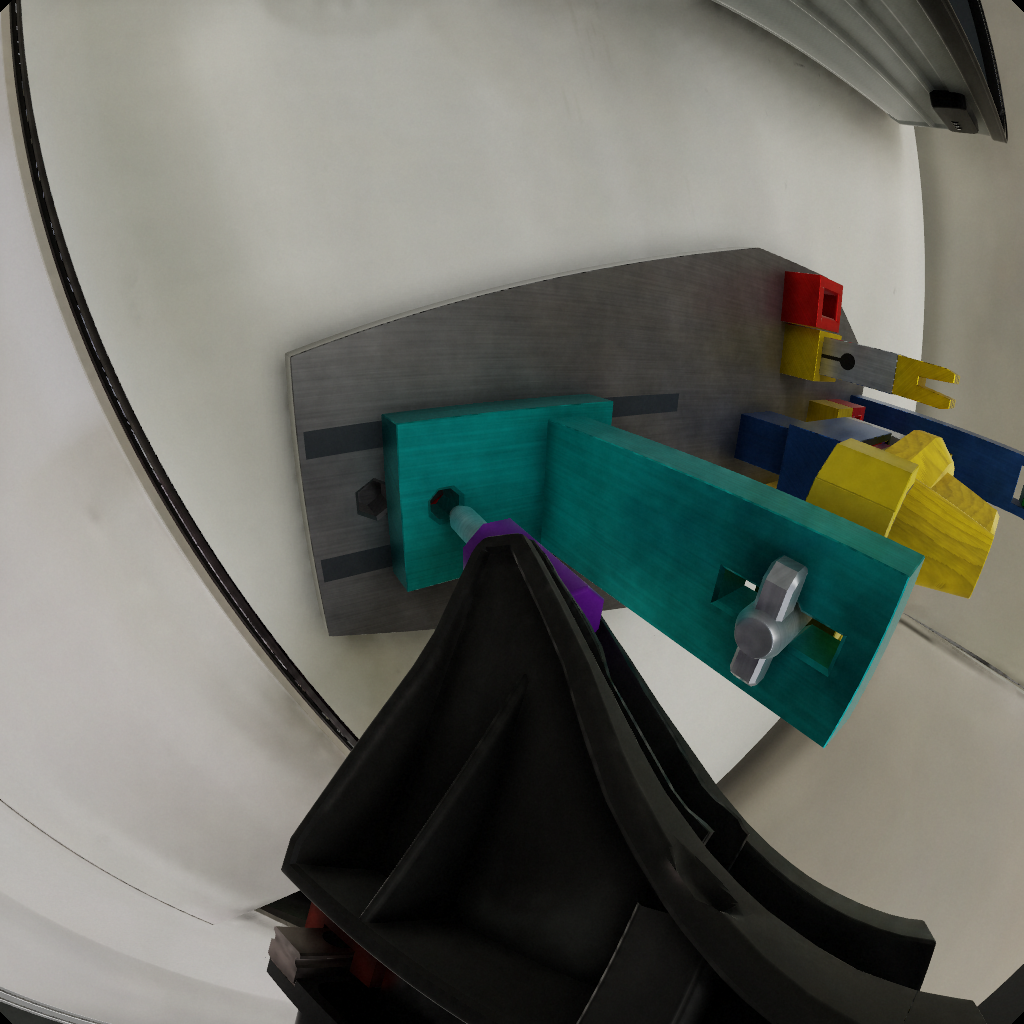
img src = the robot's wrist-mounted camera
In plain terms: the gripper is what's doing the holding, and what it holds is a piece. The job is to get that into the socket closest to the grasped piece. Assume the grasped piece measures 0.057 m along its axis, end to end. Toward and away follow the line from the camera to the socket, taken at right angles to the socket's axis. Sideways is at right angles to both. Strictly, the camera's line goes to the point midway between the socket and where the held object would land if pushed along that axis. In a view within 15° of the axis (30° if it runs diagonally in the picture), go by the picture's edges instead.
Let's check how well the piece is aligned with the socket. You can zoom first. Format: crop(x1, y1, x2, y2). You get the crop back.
crop(390, 460, 490, 560)
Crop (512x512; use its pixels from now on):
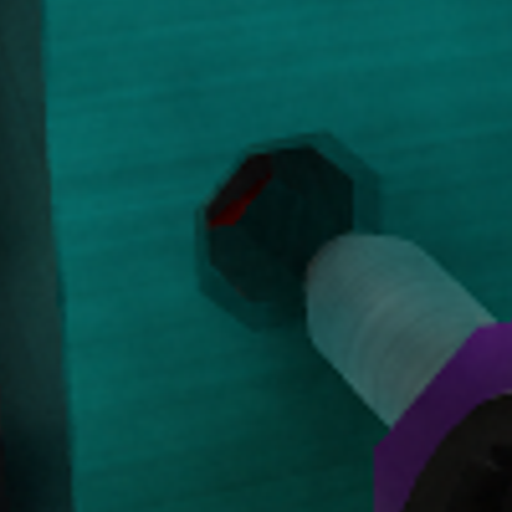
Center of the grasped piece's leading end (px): (345,273)
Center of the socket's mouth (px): (290,231)
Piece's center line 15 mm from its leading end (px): (460,392)
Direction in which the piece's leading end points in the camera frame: [-0.49, -0.41, 0.77]
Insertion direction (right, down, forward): [-0.52, -0.36, 0.77]
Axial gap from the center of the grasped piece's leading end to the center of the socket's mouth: 2.1 mm
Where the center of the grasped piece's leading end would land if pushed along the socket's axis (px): (328,259)
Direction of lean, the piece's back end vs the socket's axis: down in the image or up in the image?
Down
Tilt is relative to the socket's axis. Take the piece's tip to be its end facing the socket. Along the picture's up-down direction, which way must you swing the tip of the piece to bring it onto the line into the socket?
Downward
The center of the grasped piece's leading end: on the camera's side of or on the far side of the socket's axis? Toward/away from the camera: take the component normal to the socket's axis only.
Far side
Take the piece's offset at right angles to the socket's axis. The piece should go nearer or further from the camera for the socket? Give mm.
Nearer, 3.3 mm.
